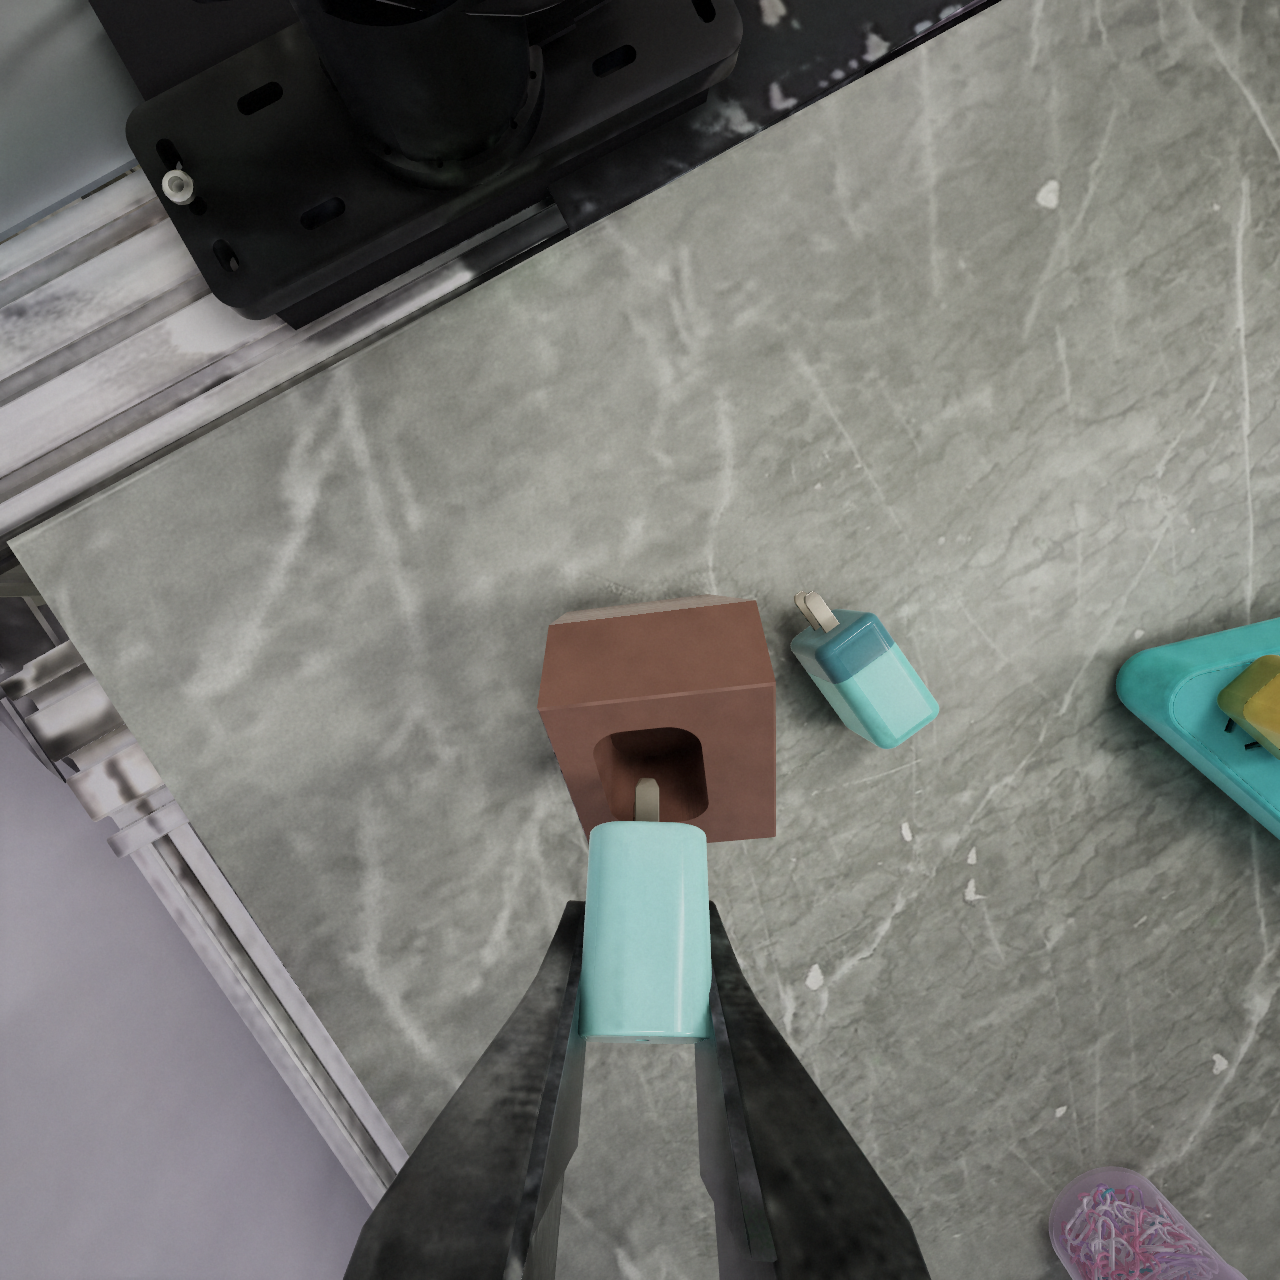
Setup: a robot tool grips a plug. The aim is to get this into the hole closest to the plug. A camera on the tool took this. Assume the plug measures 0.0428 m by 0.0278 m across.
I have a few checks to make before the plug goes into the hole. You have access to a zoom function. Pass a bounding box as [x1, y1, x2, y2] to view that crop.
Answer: [360, 660, 870, 1170]
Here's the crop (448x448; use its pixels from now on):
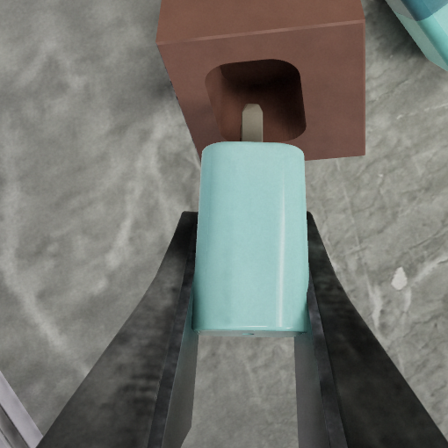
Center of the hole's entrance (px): (257, 105)
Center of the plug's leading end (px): (251, 111)
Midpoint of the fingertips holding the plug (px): (248, 247)
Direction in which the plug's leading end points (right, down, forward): [0.02, -0.83, 0.56]
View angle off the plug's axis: 69.0°
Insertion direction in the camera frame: [-0.01, -0.67, 0.74]
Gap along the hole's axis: 4 mm
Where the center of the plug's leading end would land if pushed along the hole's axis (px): (251, 100)
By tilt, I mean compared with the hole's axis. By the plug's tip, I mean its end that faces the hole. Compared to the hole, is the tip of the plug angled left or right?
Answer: Right.
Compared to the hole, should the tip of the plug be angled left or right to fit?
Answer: Left.
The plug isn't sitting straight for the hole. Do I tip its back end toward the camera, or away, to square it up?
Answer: Toward
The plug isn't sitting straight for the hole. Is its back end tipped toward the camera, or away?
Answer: Away
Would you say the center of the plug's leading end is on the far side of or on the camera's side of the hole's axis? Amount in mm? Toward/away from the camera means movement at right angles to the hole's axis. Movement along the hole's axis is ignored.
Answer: Camera's side, 3 mm
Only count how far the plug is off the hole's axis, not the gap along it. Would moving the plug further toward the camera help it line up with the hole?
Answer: No
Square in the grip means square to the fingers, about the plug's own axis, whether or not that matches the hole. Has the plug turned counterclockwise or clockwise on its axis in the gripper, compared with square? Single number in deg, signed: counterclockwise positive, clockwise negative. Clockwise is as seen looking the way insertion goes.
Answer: -1.8
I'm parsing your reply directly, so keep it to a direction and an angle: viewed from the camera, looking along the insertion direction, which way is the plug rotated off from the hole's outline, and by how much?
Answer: clockwise 10.7°
